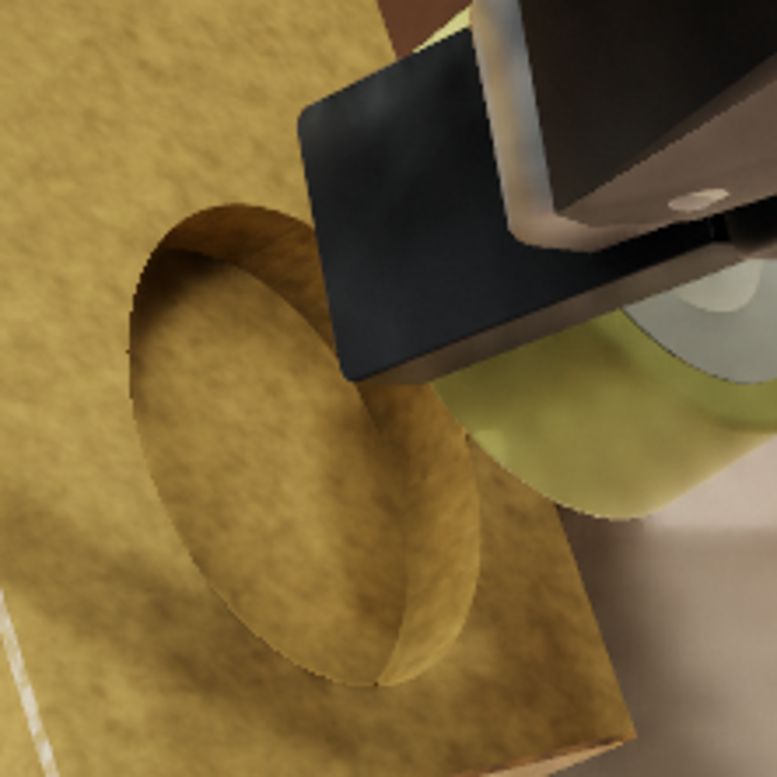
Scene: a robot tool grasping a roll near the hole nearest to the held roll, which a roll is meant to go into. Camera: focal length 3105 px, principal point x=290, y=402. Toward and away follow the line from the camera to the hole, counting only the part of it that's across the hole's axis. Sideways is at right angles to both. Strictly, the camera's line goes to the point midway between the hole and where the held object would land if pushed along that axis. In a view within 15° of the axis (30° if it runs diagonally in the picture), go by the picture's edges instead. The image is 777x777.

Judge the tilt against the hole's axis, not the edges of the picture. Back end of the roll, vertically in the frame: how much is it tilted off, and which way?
4.6°, up

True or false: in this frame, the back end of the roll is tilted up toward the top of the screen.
True

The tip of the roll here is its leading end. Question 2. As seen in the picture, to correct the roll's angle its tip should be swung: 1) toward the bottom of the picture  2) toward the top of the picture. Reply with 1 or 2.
2

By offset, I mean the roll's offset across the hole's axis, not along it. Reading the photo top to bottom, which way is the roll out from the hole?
Toward the top

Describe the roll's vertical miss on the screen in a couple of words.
Too far up

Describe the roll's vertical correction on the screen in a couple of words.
Move it down

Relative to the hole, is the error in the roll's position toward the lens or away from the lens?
Away from the lens
